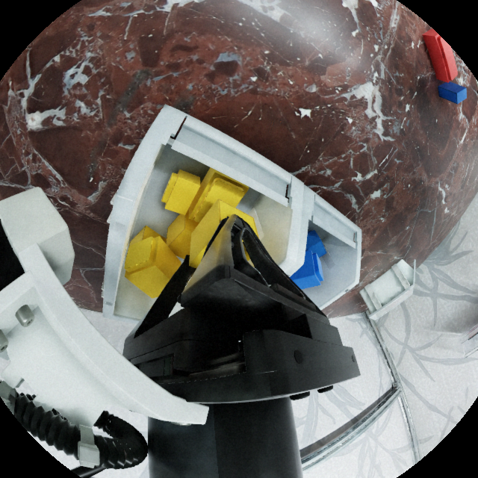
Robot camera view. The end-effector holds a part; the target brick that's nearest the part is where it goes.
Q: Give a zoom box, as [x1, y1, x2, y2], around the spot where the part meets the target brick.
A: [180, 160, 290, 270]
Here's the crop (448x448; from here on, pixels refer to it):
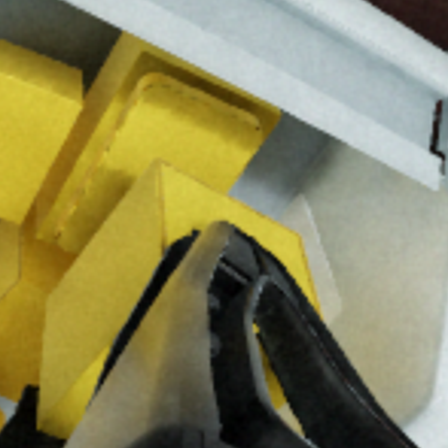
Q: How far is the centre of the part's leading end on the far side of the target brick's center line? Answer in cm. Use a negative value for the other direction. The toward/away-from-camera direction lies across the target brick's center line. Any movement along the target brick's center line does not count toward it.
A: 0.57
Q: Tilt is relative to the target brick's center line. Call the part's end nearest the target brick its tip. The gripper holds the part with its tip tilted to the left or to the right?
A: The tip is tilted to the right.
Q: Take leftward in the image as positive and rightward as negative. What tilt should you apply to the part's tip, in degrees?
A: 4°
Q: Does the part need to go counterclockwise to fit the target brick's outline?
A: Yes
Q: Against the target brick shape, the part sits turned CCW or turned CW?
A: CW
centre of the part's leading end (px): (170, 267)
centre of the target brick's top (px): (156, 190)
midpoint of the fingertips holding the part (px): (153, 334)
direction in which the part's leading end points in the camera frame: [-0.11, -0.70, 0.71]
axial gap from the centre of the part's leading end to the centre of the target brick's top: 1.71 cm
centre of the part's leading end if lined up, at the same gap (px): (166, 243)
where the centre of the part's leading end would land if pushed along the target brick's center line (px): (160, 213)
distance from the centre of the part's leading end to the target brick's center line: 0.57 cm
